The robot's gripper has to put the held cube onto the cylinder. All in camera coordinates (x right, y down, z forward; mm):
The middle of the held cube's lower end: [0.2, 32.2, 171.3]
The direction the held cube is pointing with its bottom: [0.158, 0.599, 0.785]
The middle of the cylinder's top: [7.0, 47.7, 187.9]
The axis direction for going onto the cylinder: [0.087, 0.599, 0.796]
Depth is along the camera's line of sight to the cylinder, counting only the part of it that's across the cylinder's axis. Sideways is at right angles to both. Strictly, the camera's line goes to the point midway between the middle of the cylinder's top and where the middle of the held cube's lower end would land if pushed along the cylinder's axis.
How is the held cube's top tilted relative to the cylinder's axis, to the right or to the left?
left
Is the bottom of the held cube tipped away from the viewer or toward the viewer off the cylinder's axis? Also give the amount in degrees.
1° toward
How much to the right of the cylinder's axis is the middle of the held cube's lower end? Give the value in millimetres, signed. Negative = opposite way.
-4
